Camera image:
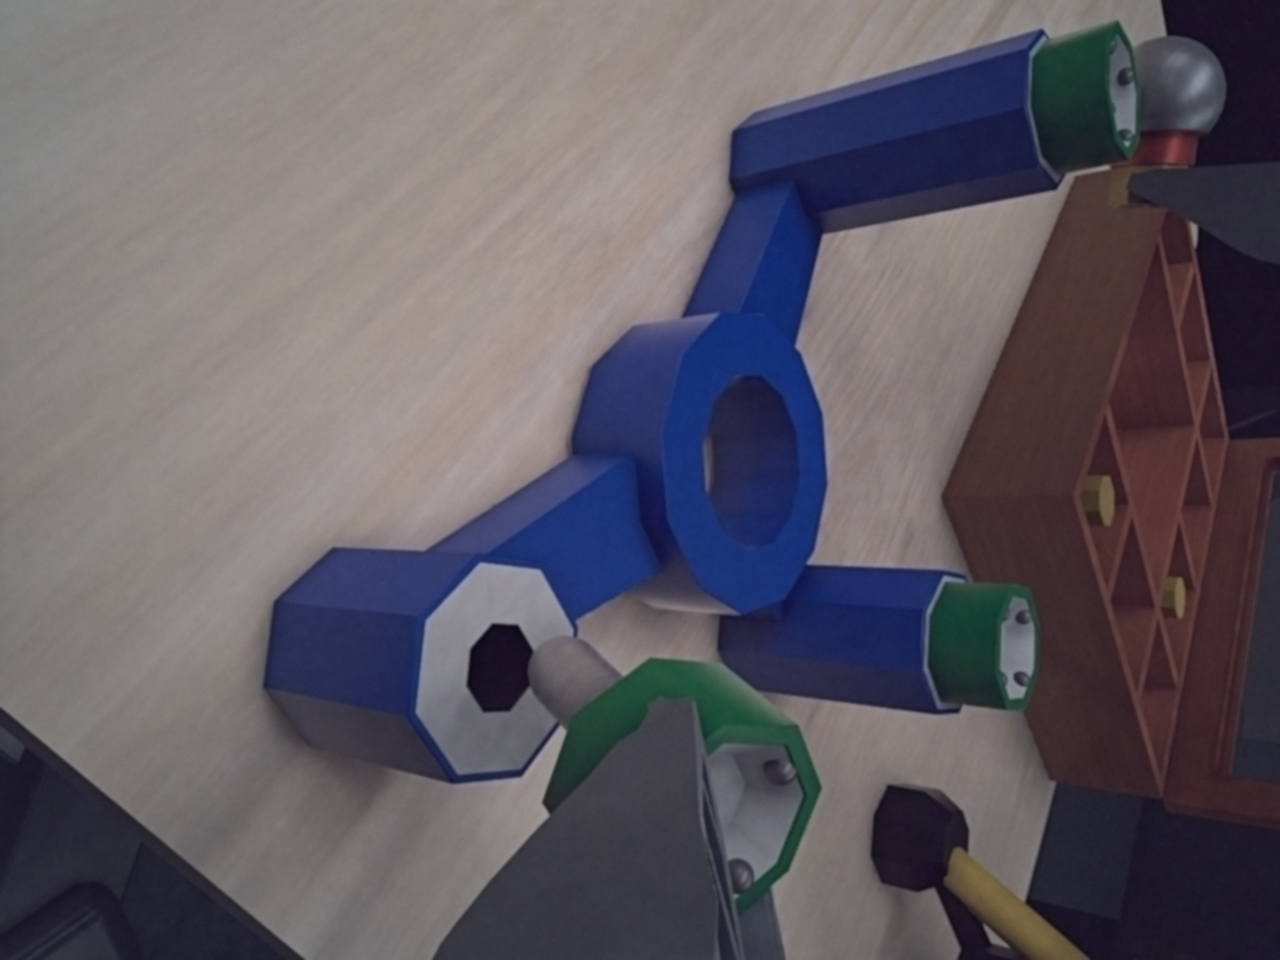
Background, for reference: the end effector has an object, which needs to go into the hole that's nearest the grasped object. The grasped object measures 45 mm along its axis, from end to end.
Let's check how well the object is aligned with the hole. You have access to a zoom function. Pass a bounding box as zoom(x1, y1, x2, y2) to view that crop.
zoom(370, 470, 720, 820)
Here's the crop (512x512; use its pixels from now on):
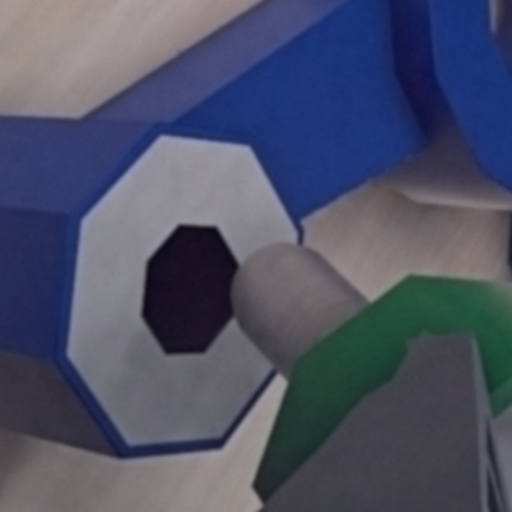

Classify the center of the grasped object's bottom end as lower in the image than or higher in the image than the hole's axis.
higher

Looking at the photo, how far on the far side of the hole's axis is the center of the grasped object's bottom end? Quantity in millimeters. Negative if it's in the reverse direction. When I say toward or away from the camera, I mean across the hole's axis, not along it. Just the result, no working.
+1

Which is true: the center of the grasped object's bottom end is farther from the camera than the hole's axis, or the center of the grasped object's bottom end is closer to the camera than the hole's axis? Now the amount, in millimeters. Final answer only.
farther, 1 mm

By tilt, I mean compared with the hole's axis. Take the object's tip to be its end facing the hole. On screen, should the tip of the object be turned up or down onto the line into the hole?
down

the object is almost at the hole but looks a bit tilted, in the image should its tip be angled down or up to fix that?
its tip should be angled down.

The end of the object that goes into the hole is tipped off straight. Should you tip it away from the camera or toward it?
toward

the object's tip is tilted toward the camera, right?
no

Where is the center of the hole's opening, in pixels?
(191, 289)

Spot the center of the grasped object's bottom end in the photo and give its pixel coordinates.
(270, 281)

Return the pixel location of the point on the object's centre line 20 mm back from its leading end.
(364, 378)

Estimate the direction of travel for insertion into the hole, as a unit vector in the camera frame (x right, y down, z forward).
[-0.78, 0.02, 0.63]

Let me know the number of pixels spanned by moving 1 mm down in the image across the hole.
9.2

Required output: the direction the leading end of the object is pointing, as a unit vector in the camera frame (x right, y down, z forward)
[-0.52, -0.33, 0.79]

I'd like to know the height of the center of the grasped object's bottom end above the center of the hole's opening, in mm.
11 mm

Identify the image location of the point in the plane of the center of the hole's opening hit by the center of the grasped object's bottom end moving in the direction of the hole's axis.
(201, 272)

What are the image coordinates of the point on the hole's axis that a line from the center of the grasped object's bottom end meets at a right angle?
(260, 299)
